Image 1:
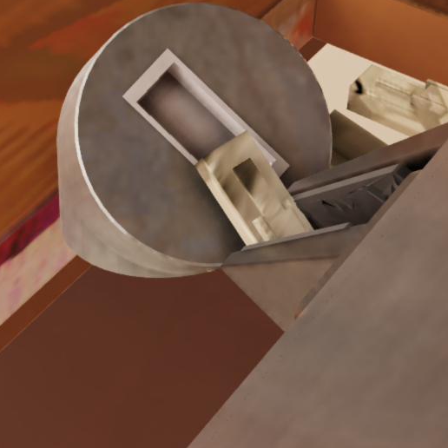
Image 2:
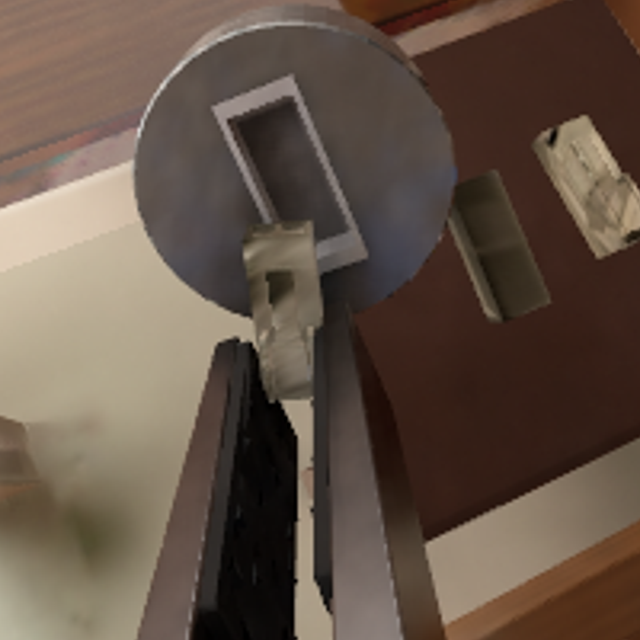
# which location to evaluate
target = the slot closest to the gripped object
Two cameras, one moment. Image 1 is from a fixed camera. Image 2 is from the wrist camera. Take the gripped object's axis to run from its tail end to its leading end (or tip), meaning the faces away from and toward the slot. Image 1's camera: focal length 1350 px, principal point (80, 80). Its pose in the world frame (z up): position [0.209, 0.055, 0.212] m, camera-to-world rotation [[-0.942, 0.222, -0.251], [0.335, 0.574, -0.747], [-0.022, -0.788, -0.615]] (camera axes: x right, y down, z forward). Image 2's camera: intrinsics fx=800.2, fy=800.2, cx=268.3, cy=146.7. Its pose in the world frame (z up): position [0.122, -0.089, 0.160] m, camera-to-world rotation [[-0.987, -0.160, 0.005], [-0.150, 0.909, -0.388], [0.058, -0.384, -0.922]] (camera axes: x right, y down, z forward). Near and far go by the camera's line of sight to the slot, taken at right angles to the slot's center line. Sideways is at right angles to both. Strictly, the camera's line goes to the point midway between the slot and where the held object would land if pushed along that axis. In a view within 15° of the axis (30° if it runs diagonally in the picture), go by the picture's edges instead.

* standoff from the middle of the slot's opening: 6.5 mm
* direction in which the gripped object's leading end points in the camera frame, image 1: [-0.14, 0.27, 0.95]
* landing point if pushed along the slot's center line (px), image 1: (244, 214)
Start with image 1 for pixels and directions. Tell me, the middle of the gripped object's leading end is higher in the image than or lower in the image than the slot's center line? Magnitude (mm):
18.6 mm lower
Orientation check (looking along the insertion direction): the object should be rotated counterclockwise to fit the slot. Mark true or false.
True
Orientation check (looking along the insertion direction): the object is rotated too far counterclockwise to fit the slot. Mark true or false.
False
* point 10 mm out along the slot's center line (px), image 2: (290, 206)
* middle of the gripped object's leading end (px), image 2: (289, 300)
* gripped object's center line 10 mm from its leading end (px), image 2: (285, 326)
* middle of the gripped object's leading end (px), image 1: (254, 210)
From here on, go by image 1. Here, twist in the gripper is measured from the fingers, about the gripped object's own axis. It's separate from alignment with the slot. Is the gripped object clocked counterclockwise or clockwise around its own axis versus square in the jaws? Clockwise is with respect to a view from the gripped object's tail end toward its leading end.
clockwise
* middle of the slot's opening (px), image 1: (206, 131)
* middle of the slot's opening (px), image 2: (292, 183)
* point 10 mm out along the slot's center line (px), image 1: (221, 122)
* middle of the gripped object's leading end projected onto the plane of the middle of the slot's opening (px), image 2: (290, 282)
